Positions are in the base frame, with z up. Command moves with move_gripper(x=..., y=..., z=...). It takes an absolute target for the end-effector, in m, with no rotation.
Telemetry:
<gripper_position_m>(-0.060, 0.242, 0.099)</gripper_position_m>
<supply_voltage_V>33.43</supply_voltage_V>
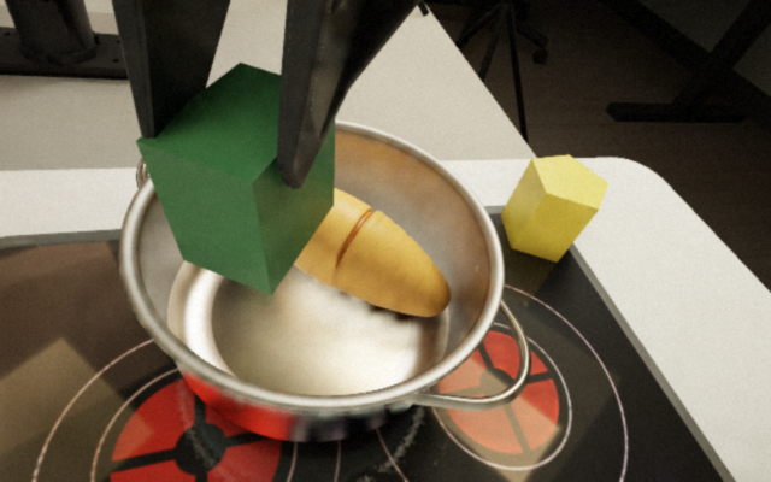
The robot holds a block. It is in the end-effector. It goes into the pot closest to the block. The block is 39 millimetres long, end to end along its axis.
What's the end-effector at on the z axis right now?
0.099

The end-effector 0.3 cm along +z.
move_gripper(x=-0.060, y=0.242, z=0.102)
